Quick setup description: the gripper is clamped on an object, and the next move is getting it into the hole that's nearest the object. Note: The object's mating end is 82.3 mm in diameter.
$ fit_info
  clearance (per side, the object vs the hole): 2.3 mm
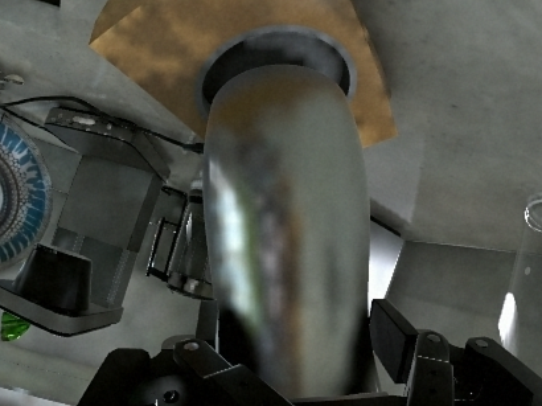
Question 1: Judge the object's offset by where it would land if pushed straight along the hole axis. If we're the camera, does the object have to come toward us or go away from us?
toward us
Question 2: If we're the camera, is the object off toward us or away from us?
away from us
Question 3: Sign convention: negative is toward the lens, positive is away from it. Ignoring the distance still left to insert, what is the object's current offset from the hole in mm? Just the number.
8.0
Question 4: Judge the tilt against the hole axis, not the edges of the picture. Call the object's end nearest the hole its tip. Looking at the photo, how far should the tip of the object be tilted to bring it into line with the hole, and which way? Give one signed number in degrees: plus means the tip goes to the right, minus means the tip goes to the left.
-7°
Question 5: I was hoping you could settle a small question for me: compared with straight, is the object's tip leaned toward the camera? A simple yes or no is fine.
Yes
